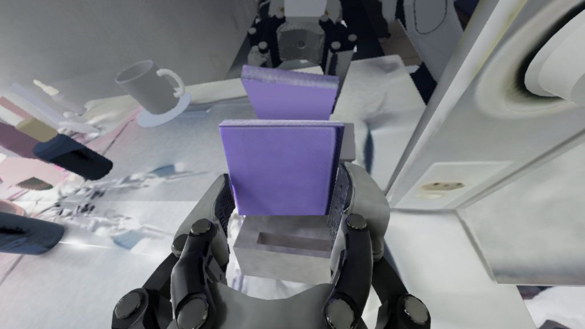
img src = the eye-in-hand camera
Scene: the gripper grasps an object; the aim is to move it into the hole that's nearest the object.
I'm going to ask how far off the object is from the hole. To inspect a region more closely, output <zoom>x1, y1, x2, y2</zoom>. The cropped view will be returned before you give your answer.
<zoom>210, 110, 400, 300</zoom>
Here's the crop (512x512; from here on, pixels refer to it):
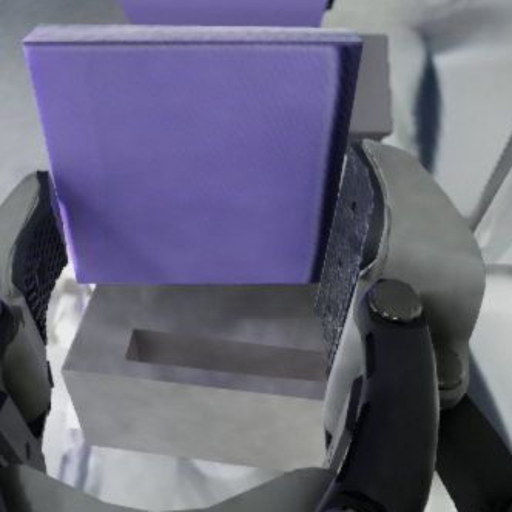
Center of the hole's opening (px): (236, 356)
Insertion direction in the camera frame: [0.00, 0.81, 0.59]
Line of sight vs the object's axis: 39.9 degrees
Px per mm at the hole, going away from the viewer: 2.8
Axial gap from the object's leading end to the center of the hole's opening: 34 mm
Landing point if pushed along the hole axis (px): (203, 336)
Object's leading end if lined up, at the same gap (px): (238, 292)

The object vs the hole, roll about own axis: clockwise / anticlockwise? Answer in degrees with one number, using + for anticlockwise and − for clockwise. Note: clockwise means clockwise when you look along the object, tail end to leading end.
7.2

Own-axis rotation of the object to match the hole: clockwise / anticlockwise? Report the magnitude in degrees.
Clockwise, 7.2 degrees

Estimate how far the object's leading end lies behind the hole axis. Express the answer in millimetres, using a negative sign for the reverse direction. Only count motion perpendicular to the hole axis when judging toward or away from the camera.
7

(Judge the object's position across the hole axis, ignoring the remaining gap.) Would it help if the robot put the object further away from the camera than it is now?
No
